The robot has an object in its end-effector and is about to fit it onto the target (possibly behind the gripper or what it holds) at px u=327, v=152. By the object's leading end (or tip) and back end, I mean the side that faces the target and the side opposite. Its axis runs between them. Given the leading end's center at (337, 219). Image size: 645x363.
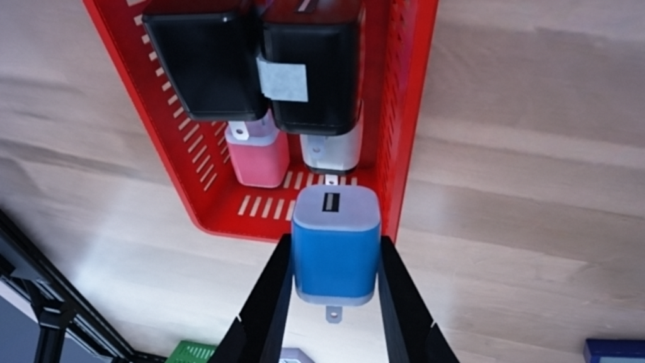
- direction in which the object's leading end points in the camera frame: [0.08, -0.47, 0.88]
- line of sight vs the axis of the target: 42°
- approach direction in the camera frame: [0.18, -0.70, 0.69]
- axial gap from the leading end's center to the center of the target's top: 35.9 mm
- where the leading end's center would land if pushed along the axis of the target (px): (349, 160)
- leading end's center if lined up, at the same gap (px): (312, 210)
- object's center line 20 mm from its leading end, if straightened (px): (329, 261)
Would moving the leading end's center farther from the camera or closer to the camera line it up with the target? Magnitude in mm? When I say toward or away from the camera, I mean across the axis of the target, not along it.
1.8 mm closer
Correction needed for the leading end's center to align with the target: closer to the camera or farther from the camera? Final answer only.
closer
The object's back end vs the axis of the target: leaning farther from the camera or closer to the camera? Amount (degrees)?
18° closer
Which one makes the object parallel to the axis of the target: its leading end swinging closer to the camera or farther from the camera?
closer
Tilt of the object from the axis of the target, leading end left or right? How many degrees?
3° left
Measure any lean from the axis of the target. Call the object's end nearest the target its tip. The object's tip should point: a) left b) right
b
